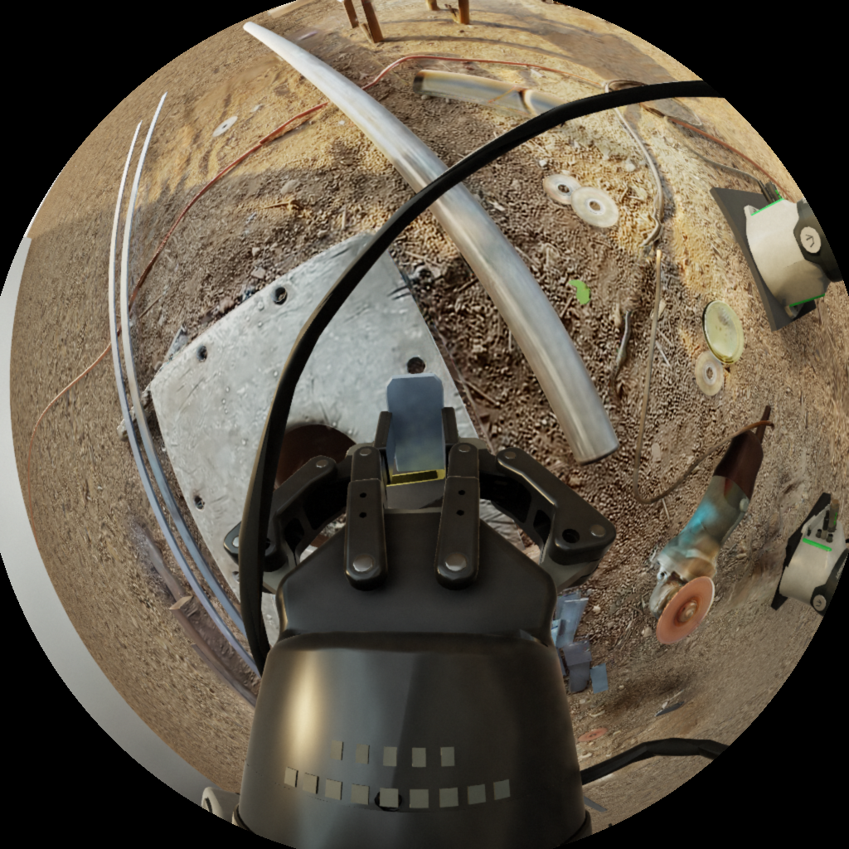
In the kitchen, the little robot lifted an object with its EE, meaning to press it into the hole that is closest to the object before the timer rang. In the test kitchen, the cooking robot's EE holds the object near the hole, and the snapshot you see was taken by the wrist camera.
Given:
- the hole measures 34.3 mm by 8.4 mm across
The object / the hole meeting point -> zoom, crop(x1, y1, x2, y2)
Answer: crop(350, 350, 520, 520)
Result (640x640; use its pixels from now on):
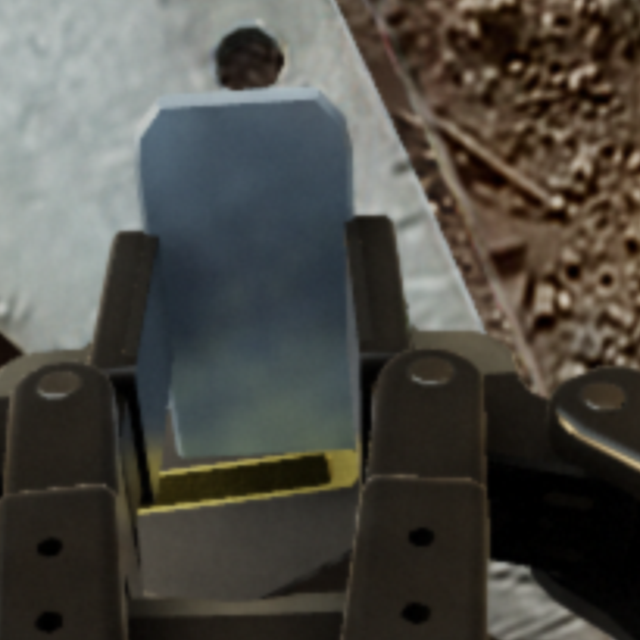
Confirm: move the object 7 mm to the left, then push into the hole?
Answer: Not yet. Tilt the object's rear end 5° to the left and 6° away from the viewer, pivoting on its leading end. Then make that move, and slide it straight in.
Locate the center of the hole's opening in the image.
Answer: x=231, y=481
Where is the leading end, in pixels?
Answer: x=268, y=445
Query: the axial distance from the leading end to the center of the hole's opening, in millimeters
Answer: 6
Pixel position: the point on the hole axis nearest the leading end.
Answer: x=224, y=455
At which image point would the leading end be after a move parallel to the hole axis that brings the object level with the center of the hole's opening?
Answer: x=274, y=471
